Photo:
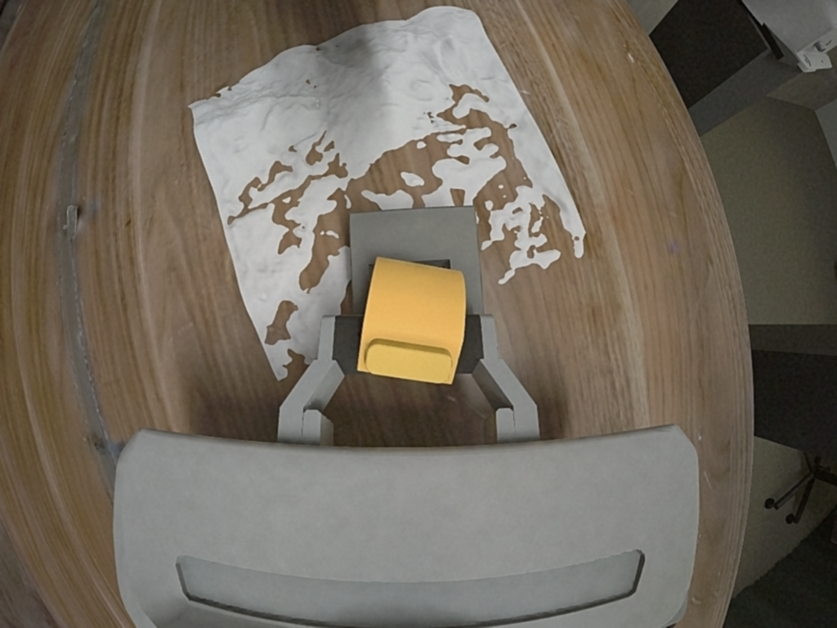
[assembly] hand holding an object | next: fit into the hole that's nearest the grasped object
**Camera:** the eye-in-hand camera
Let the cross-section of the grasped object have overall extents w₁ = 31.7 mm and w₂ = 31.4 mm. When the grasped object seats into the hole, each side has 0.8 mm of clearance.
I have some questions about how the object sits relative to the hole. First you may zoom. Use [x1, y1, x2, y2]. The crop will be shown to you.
[330, 200, 490, 360]
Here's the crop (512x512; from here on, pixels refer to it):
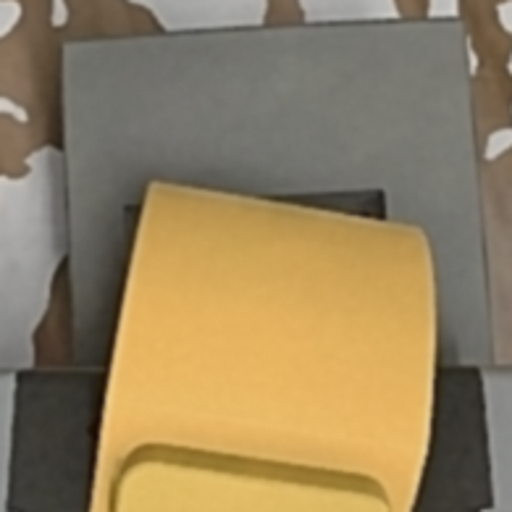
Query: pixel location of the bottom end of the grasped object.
(262, 330)
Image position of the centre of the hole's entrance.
(262, 326)
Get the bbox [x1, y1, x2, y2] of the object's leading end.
[112, 180, 421, 467]
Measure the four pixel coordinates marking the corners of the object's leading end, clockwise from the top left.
(150, 180), (421, 227), (365, 467), (112, 427)
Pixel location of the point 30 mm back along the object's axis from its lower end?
(267, 439)
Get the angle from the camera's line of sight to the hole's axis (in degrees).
3°
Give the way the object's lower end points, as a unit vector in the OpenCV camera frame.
[-0.03, -0.37, 0.93]
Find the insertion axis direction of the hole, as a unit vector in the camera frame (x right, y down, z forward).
[-0.02, 0.02, 1.00]
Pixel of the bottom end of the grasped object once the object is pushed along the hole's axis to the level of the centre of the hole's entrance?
(261, 333)
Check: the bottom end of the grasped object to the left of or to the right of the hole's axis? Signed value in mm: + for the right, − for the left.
0.0
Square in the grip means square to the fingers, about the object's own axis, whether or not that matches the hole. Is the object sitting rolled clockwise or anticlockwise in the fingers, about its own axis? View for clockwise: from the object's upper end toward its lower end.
clockwise
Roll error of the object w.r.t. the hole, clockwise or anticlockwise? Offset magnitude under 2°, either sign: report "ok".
clockwise
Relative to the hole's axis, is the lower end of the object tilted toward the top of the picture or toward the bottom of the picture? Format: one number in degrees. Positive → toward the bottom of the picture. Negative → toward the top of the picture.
-23
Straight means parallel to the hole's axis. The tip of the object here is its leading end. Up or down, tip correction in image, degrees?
Down 23°
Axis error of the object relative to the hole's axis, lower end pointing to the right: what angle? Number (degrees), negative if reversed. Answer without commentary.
-1
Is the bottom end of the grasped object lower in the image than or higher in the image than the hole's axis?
lower
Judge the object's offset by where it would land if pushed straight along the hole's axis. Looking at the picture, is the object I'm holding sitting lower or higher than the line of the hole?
lower
